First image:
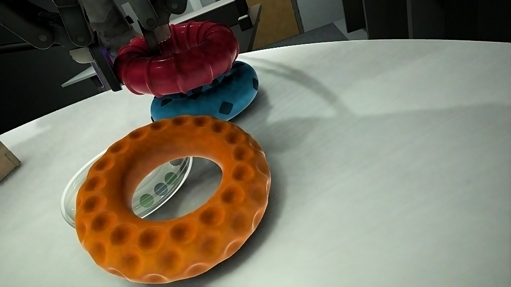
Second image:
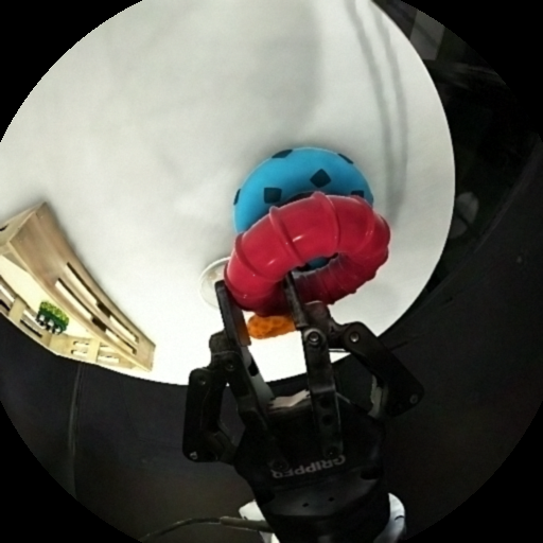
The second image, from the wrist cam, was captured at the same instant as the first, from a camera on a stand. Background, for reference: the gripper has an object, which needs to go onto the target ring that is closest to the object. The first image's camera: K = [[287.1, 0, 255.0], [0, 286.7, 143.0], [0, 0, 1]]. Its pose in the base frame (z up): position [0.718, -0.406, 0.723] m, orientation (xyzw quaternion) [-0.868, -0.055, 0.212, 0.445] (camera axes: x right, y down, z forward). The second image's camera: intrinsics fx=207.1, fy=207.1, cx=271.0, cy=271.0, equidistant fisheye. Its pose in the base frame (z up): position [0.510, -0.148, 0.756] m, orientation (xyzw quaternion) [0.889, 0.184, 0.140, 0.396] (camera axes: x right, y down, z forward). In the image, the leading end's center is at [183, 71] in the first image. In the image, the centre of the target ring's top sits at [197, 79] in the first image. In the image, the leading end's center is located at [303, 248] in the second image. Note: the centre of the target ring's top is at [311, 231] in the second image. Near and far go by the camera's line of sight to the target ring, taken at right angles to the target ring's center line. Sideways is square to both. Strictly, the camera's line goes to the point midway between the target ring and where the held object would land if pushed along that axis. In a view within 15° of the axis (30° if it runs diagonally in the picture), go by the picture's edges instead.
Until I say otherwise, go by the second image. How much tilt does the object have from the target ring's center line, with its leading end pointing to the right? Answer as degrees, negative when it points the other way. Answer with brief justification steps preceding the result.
Leading end at [303, 248]
20 mm back along its center line: [315, 276]
If it were straight, that would be at [311, 274]
The difference has a component of 2.9 px to the right
At about 1.83 px/mm, that's 2.9 / 1.83 = 1.6 mm
Its tail end leans asin(1.6 / 20) = 5° that way, so its leading end points to the left
So: -5
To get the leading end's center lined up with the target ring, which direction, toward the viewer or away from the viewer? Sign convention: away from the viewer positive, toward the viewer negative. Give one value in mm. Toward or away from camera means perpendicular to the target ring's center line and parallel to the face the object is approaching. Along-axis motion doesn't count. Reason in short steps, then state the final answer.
The second image: leading end at [303, 248], target ring at [311, 231]
The first image: leading end at [183, 71], target ring at [197, 79]
Let g be the gap along the axis, d the offset away from the second image's camera, and s the offset to the right in the second image
s ≈ -8.3 mm
In the second image it looks 8.0 mm out along the axis: 0.66 g + 0.75 d + 0.04 s = 8.0
In the first image it looks 10.0 mm out along the axis: 0.97 g - 0.25 d + 0.06 s = 10.0
Solving: g = 11.2 mm, d = 1.3 mm
So: -1.3
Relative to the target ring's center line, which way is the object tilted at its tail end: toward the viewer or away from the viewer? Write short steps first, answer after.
If it were straight, the object would be seen about 45° from end-on
It's seen about 56° from end-on
Its tail end leans 56 - 45 = 11° away from the viewer, so its leading end points toward the viewer
So: away
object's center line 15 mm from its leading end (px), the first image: [177, 53]
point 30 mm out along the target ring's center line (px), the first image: [181, 44]
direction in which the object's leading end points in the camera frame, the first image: [0.16, 0.75, 0.64]
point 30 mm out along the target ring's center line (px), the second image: [325, 266]
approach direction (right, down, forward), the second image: [-0.10, -0.75, 0.65]
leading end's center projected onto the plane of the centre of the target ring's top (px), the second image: [299, 237]
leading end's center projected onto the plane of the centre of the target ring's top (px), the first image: [189, 83]
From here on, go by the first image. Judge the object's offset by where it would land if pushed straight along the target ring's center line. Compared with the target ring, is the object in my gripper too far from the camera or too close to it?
It's too close to the camera.
